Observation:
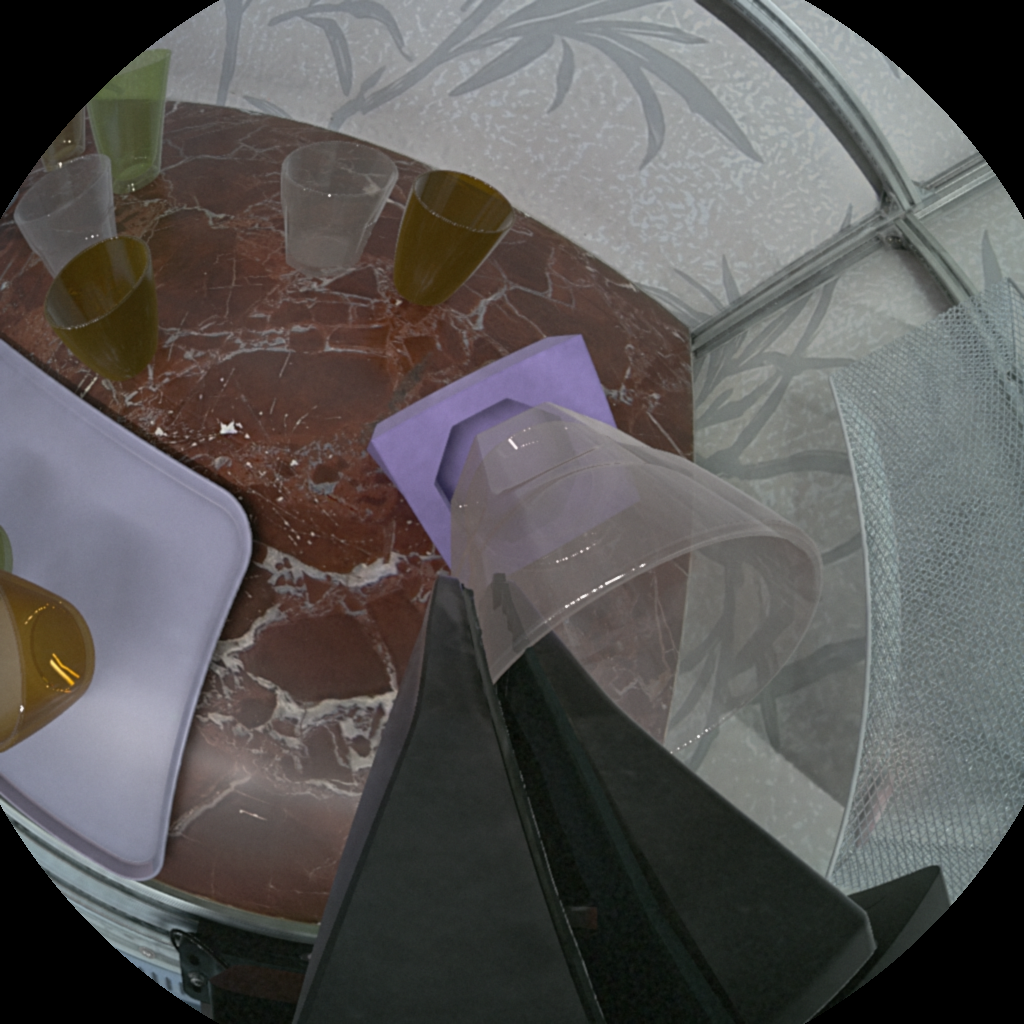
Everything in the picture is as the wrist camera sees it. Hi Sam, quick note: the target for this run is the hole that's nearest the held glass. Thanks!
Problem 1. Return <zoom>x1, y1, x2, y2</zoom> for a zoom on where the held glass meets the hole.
<zoom>290, 260, 810, 780</zoom>
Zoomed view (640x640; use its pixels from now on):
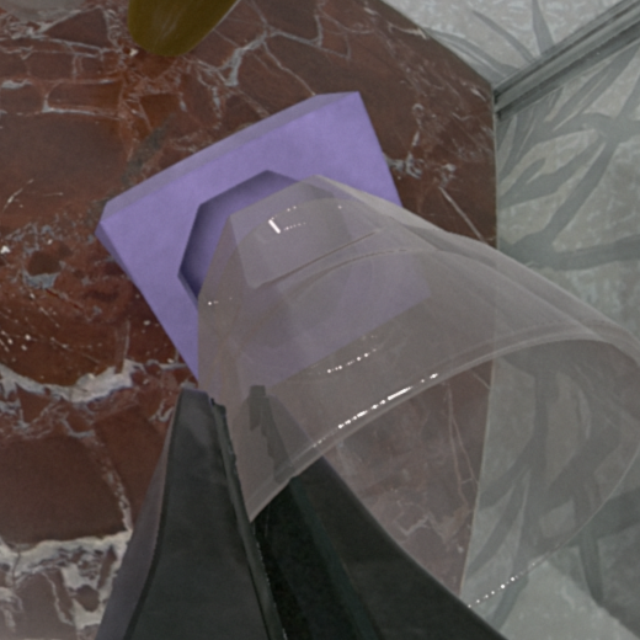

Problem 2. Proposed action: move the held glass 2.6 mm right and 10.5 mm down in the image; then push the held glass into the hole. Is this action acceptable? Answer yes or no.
No. Swing the held glass's back end 9° up in the image, pivoting on its leading end. Then make that move, and slide it straight in.

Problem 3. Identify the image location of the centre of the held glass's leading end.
(310, 282)

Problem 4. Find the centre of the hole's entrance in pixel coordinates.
(271, 263)

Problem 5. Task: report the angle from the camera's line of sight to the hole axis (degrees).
22

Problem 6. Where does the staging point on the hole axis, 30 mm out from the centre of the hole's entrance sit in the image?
(293, 287)

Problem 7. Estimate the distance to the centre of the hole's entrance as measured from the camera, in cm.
20.1 cm

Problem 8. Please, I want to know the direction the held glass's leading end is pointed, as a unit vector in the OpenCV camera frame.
[-0.23, -0.51, 0.83]

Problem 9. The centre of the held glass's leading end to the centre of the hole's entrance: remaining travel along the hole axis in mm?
54.9 mm

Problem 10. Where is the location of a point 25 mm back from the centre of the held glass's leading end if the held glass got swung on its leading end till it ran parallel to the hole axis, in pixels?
(343, 313)

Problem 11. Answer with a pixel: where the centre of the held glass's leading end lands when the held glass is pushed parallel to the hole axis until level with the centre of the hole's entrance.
(264, 238)

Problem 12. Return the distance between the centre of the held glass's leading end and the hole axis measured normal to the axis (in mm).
10.9
